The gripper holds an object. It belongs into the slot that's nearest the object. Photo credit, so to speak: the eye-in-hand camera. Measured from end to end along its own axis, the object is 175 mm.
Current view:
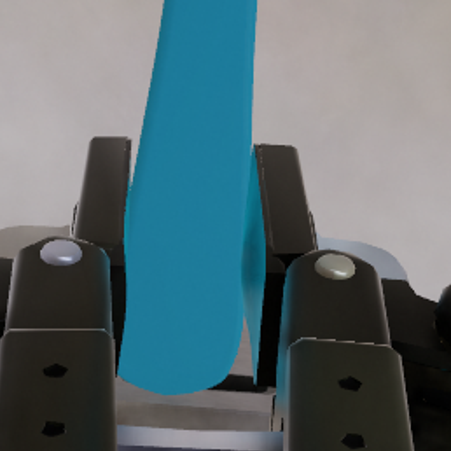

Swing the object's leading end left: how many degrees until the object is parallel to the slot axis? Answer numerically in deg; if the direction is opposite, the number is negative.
-0.8

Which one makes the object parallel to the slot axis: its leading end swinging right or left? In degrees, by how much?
0.8 deg right

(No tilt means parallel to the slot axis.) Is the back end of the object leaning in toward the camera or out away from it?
toward

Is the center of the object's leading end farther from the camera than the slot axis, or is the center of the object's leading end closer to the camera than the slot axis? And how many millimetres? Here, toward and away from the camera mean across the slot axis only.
8.8 mm closer

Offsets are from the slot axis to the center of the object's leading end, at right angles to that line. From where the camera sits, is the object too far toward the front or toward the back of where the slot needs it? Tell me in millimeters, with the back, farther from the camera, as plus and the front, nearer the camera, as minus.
-8.8 mm

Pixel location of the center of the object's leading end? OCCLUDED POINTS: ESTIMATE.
(167, 388)

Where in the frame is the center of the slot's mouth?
(198, 379)

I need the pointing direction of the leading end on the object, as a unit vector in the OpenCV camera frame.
[-0.10, 0.83, 0.55]

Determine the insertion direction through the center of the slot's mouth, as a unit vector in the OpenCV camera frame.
[-0.10, 0.94, 0.32]

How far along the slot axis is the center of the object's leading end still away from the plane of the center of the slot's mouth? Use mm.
1.6 mm

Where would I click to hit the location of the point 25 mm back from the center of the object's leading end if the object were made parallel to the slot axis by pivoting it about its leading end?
(179, 257)

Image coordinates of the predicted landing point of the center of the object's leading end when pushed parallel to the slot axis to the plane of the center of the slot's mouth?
(166, 396)
